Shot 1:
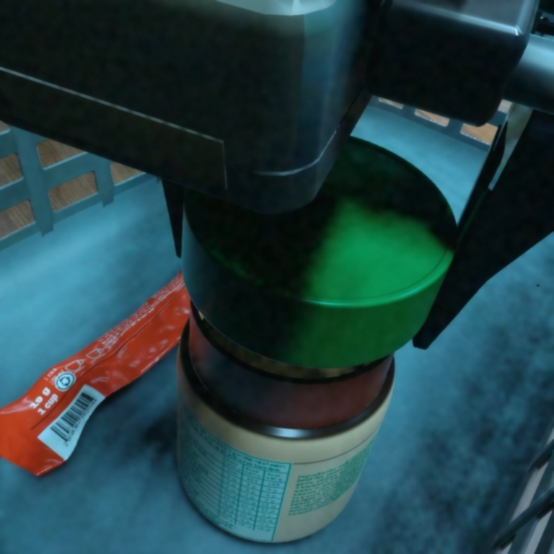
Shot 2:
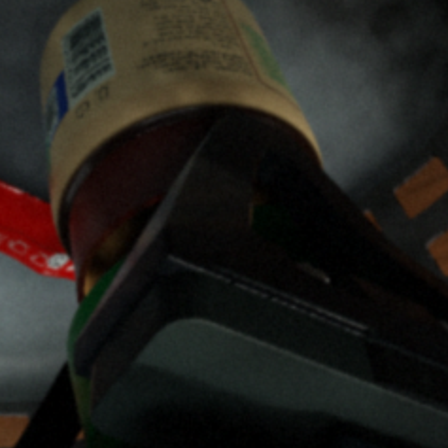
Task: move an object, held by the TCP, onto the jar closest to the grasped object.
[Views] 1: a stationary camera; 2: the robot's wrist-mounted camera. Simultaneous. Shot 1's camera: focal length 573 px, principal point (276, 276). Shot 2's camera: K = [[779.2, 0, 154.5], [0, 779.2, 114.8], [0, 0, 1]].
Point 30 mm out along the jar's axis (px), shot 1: (315, 208)
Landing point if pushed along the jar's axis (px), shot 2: (212, 274)
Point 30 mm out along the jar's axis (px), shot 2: (247, 401)
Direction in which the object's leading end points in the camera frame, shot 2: [-0.24, -0.61, 0.76]
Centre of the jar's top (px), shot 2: (212, 277)
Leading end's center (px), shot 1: (308, 264)
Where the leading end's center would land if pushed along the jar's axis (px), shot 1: (301, 298)
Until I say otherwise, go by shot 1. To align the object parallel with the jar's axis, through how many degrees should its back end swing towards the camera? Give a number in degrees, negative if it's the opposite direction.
-4
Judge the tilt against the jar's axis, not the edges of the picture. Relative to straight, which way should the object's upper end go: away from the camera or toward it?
Its upper end should go away from the camera.
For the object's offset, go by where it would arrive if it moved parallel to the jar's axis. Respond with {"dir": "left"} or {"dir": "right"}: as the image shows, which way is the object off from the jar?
{"dir": "right"}
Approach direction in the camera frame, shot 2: [-0.16, -0.62, 0.77]
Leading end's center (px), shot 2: (226, 321)
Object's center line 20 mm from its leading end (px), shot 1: (322, 205)
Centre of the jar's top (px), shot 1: (298, 297)
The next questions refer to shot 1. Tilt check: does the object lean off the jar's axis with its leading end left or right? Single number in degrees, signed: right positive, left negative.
-1
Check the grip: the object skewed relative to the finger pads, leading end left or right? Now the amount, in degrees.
0°
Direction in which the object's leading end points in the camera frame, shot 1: [-0.12, 0.69, 0.71]
